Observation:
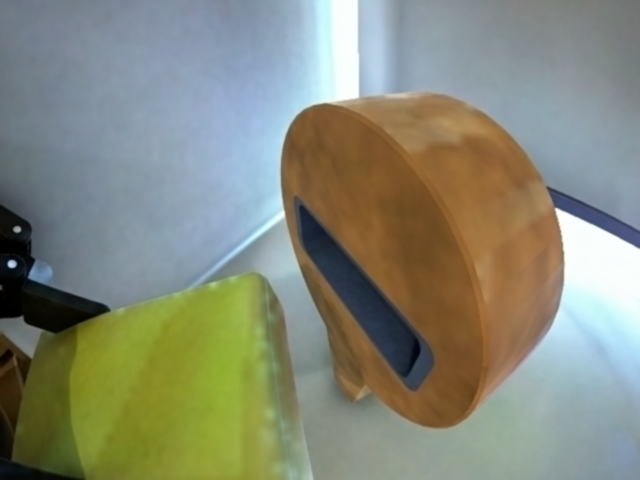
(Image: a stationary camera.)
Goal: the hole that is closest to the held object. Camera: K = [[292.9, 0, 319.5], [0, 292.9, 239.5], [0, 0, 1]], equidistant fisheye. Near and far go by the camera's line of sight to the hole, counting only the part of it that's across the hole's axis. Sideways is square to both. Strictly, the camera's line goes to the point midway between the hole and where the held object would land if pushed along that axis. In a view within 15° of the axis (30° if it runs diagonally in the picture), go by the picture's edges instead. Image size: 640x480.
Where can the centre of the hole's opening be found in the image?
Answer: (346, 282)
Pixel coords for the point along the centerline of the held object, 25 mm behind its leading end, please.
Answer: (203, 399)
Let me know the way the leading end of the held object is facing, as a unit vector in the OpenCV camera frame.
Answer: [0.96, -0.29, 0.00]
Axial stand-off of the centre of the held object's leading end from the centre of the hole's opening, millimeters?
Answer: 30.4 mm
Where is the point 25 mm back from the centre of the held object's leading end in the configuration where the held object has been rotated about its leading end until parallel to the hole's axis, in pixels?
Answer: (200, 419)
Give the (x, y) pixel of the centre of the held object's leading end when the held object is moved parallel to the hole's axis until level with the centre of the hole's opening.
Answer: (387, 333)
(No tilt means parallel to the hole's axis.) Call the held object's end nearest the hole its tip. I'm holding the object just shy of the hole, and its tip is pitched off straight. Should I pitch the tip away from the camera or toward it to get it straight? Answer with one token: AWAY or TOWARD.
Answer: AWAY
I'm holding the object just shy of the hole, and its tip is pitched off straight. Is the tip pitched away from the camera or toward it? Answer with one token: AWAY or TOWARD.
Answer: TOWARD
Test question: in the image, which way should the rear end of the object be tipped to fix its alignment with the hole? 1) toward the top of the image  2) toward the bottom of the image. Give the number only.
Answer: 2
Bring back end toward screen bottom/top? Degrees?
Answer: Toward screen bottom, 10°
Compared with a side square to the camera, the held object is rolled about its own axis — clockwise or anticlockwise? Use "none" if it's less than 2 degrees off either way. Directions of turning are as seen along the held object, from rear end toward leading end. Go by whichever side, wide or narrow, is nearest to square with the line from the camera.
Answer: anticlockwise
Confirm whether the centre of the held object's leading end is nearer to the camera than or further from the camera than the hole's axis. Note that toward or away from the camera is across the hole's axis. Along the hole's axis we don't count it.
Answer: nearer
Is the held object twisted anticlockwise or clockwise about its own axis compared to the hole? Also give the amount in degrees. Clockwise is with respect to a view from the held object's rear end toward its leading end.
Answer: 1 degree anticlockwise
